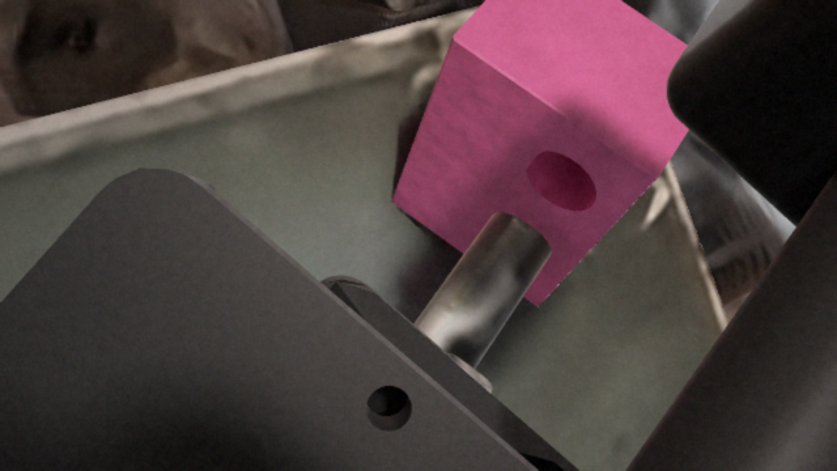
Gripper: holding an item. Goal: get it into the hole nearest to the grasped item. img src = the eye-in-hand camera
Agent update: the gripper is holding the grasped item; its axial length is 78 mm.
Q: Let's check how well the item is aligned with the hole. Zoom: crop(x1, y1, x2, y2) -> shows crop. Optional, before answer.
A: crop(350, 70, 670, 390)
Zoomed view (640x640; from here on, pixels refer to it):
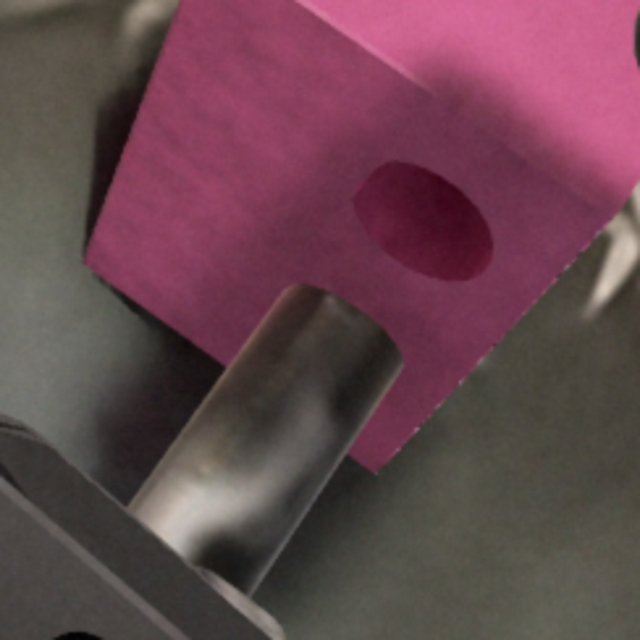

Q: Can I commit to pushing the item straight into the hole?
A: Not yet. Swing the item's tail end 9 degrees towards the camera, pivoting on its leading end. Then guide it straight in.
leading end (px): [343, 327]
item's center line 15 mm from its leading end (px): [270, 431]
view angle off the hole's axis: 54 degrees
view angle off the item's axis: 67 degrees
